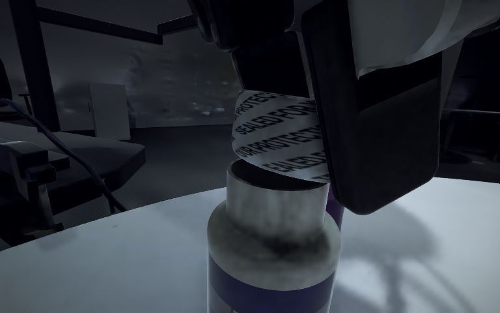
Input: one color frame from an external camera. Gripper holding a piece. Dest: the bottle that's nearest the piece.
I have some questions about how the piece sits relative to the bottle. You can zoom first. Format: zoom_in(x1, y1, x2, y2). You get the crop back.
zoom_in(140, 0, 450, 310)
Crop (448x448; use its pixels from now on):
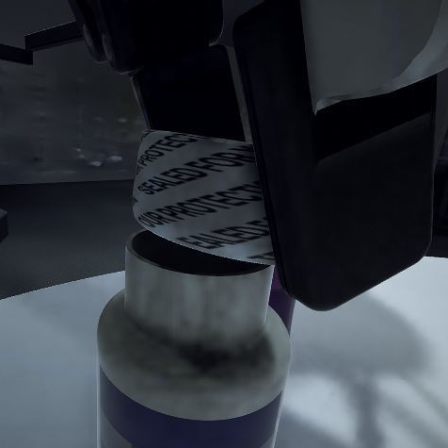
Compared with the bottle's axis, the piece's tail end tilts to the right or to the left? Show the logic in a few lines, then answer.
Leading end at (228,228)
10 mm back along its center line: (239,178)
If it were straight, that would be at (234,178)
The difference has a component of 5.2 px to the right
At about 5.33 px/mm, that's 5.2 / 5.33 = 1.0 mm
Its tail end leans asin(1.0 / 10) = 6° that way, so its leading end points to the left
Answer: Right
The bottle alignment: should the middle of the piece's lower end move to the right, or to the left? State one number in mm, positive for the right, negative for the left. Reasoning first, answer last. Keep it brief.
Leading end at (228,228), bottle at (198,244)
Gap along the axis ≈ 6.5 mm
Pushed straight on, it lands at (225,258)
Its miss has a component of 27.4 px to the right
Scale that way ≈ 4.65 px/mm
Offset = 27.4 / 4.65 = 5.9 mm
Answer: -5.9
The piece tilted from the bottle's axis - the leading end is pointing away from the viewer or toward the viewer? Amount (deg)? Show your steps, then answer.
If it were straight, the piece would be seen about 74° from end-on
It's seen about 77° from end-on
Its tail end leans 77 - 74 = 3° away from the viewer, so its leading end points toward the viewer
Answer: Toward, 3°
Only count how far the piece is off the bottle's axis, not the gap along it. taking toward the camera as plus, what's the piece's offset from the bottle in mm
+6.7 mm
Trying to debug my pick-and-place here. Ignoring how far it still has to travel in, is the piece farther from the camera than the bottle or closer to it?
Closer
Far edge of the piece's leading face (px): (226,210)
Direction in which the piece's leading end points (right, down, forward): [-0.15, 0.95, 0.26]
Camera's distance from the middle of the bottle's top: 7.3 cm
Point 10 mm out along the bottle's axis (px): (202,201)
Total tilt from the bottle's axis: 6°
